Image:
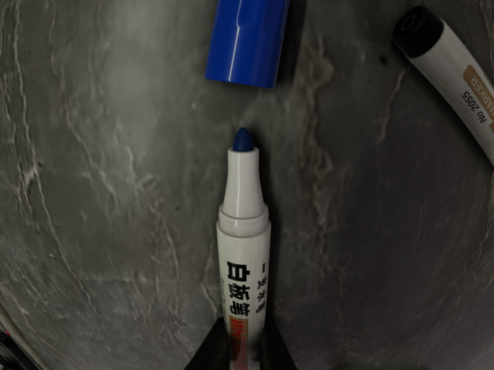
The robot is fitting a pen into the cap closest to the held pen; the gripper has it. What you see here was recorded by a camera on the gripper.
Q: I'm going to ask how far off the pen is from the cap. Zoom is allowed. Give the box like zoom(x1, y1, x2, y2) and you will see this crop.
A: zoom(110, 0, 350, 240)
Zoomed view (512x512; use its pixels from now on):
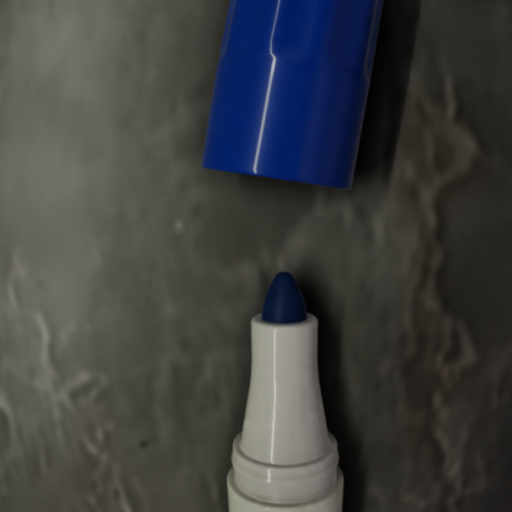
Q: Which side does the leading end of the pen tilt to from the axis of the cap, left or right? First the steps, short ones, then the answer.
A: Leading end at [284, 271]
20 mm back along its center line: [285, 447]
If it were straight, that would be at [257, 444]
The difference has a component of 27.8 px right
At about 8.77 px/mm, that's 27.8 / 8.77 = 3.2 mm
Its tail end leans asin(3.2 / 20) = 9° that way, so its leading end points left
=> Left
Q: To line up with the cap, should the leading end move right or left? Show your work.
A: Leading end at [284, 271], cap at [276, 177]
Gap along the axis ≈ 9.3 mm
Pushed straight in, it lands at [299, 180]
Its miss has a component of 23.1 px right
Scale that way ≈ 10.49 px/mm
Offset = 23.1 / 10.49 = 2.2 mm
=> Left
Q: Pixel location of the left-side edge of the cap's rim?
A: [211, 168]
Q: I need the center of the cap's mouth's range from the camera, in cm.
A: 5.2 cm
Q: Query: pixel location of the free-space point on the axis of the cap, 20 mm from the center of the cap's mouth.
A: [247, 372]
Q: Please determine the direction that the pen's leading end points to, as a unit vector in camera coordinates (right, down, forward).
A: [0.00, -0.92, -0.39]
